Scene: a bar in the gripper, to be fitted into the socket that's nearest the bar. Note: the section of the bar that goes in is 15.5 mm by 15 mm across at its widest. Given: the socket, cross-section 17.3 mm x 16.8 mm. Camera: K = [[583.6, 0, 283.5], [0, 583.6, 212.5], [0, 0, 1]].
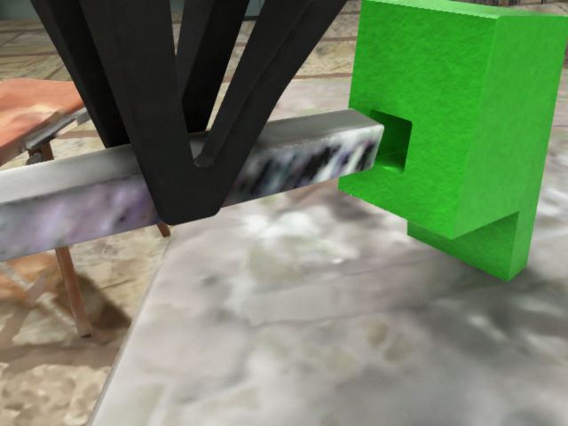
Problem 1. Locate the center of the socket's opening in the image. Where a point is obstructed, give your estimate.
(386, 141)
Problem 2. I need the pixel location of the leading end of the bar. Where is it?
(363, 138)
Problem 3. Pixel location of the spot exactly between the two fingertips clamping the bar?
(172, 207)
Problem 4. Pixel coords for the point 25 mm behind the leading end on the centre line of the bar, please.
(306, 150)
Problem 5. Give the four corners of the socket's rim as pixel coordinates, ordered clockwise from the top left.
(370, 108), (412, 121), (403, 175), (363, 160)
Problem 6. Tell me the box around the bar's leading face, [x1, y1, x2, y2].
[341, 106, 387, 169]
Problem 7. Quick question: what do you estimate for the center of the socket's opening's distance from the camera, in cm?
18.9 cm
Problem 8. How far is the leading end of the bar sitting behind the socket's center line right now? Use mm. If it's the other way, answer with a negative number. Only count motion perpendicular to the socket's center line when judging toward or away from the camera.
5.2
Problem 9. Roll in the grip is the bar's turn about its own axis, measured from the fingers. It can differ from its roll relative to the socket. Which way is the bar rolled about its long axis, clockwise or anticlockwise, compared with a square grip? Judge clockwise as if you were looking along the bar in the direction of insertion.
clockwise
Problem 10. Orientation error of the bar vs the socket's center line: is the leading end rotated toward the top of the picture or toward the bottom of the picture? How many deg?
up, 1°
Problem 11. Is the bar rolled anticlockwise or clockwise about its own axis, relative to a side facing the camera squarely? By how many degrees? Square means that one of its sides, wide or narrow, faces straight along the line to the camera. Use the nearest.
clockwise, 34°
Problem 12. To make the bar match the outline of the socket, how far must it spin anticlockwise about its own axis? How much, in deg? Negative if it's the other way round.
9
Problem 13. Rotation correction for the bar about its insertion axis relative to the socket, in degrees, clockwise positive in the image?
-9
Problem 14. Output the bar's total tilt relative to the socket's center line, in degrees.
1°
